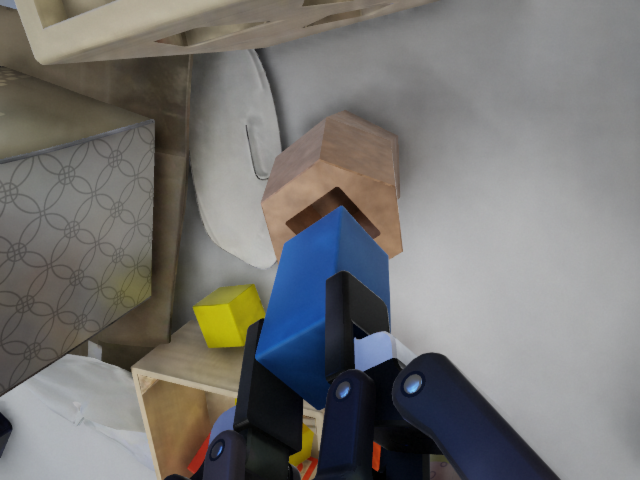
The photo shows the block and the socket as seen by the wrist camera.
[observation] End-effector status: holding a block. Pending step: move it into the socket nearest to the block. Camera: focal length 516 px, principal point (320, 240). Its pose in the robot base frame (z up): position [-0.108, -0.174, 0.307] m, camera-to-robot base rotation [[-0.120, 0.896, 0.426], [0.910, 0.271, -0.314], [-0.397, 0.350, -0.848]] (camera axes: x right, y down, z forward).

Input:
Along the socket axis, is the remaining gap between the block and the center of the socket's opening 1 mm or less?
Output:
No
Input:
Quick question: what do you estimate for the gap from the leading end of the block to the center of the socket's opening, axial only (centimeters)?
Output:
2.85 cm
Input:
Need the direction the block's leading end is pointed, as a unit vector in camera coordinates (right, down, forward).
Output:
[0.08, -0.57, 0.82]
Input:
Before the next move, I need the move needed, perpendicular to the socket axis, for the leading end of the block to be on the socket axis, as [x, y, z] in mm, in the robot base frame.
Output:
[8.9, -2.0, -0.8]
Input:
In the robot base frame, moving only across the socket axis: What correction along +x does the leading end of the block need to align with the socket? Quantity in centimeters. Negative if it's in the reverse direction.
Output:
0.89
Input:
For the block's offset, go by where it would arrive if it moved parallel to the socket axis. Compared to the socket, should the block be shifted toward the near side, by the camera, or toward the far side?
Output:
Toward the far side, 8.9 mm.
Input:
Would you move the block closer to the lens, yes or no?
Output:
No
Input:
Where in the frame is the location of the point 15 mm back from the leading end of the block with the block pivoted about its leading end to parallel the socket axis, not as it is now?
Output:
(334, 273)
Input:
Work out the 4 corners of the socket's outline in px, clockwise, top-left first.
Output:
(284, 223), (337, 185), (382, 234), (329, 267)
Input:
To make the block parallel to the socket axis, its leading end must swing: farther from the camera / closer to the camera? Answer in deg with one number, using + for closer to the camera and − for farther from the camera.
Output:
-0.9
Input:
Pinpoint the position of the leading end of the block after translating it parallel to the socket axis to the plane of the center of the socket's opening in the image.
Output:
(339, 211)
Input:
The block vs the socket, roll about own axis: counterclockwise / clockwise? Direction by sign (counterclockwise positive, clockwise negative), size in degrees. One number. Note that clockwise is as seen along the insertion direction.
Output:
-0.3
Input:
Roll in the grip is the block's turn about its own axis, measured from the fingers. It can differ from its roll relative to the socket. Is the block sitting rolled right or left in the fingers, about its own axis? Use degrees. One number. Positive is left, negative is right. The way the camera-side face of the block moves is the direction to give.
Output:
0.0
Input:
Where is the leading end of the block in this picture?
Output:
(336, 249)
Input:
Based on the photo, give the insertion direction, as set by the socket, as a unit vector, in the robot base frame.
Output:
[-0.16, -0.35, -0.92]
